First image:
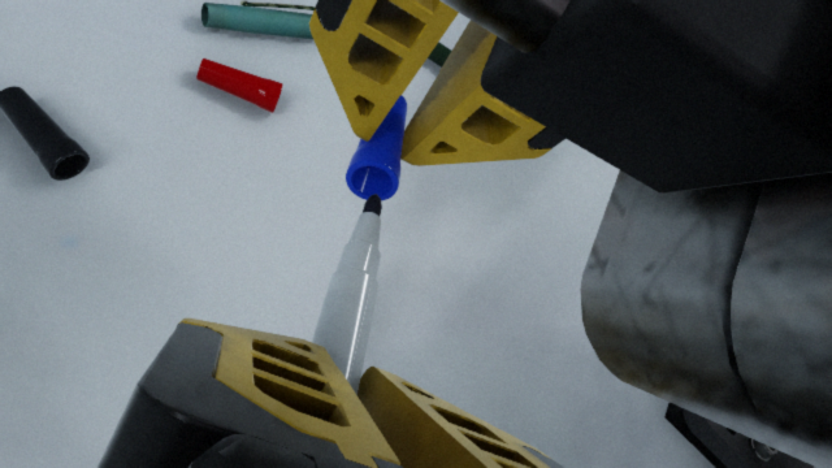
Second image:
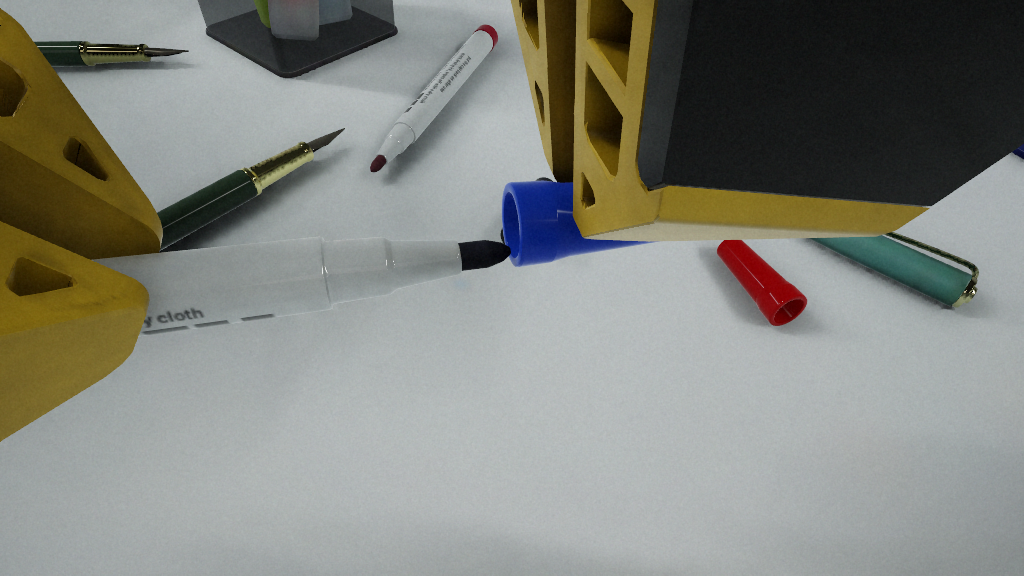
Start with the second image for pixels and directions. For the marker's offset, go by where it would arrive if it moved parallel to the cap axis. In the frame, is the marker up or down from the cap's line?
It's down from the line in the frame.
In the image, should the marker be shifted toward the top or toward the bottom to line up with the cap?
Toward the top
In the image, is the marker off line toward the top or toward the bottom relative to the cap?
Toward the bottom
